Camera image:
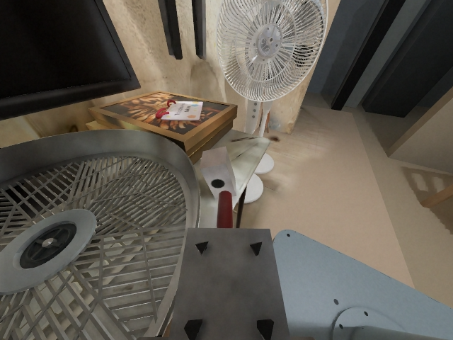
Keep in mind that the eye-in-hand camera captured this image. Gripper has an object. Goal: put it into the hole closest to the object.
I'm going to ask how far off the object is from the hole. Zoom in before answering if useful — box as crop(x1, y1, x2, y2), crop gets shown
crop(170, 150, 270, 250)
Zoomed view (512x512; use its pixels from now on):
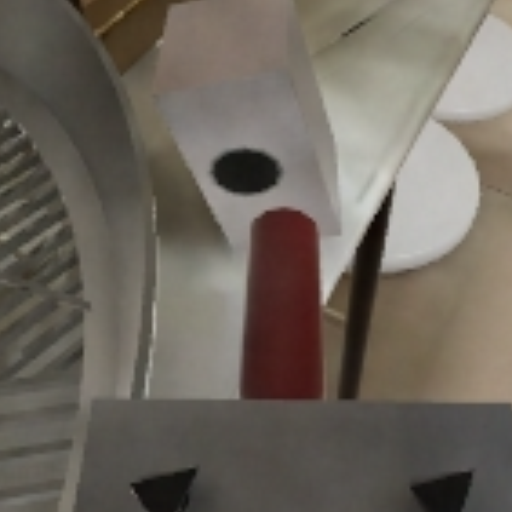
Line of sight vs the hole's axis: 49 degrees

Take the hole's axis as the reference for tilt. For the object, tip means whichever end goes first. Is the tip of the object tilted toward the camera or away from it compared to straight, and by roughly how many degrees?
Away from the camera, 5°

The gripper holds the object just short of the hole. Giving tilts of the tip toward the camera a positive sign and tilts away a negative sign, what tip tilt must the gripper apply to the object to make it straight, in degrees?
+5°
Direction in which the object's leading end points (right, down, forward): [0.00, -0.62, 0.78]
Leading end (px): (283, 222)
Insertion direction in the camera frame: [-0.01, -0.68, 0.73]
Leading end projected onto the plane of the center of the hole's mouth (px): (283, 173)
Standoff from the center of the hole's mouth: 19.1 mm
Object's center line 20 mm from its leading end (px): (283, 278)
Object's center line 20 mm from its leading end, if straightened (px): (283, 281)
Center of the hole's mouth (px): (246, 172)
